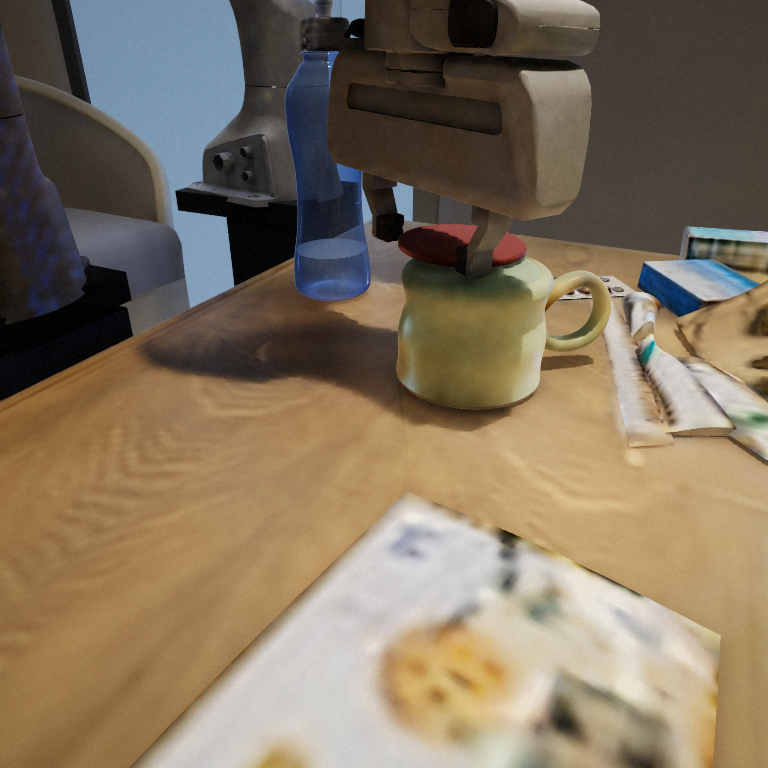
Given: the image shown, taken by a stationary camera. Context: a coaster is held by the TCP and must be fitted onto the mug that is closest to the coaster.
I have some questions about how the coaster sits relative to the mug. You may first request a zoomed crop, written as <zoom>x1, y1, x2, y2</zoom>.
<zoom>280, 140, 590, 450</zoom>
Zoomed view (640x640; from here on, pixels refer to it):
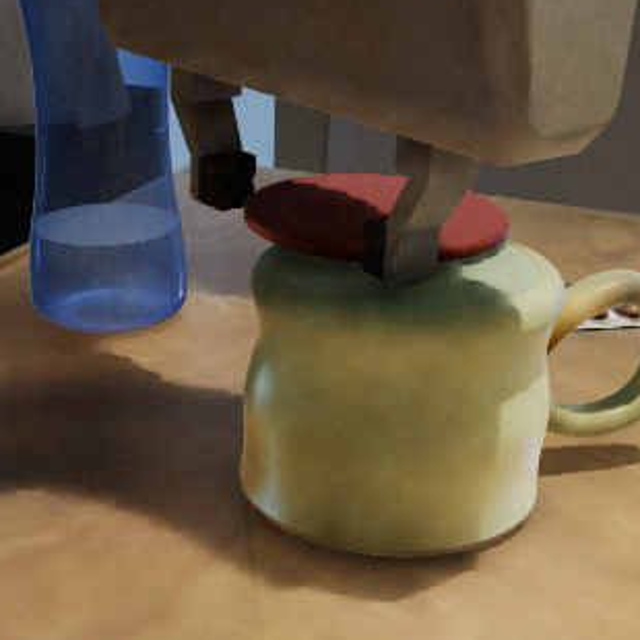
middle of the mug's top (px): (407, 262)
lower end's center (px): (374, 220)
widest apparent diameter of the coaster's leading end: 265 px
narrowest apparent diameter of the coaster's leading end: 79 px
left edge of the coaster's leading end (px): (244, 212)
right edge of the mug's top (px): (558, 270)
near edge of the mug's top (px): (405, 314)
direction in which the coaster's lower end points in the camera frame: [-0.02, 0.87, 0.50]
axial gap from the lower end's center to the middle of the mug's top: 0.33 cm
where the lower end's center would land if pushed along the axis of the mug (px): (374, 230)

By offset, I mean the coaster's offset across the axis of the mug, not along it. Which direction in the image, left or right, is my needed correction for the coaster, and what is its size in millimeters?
Right, 11.7 mm

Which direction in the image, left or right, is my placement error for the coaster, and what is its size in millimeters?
Left, 11.7 mm

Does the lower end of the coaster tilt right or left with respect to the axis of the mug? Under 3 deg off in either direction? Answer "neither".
neither

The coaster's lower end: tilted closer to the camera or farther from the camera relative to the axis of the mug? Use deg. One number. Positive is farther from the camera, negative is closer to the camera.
1

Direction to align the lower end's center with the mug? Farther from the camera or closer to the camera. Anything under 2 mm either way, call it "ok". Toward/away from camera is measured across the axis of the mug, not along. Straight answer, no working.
closer

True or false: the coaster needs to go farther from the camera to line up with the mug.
False
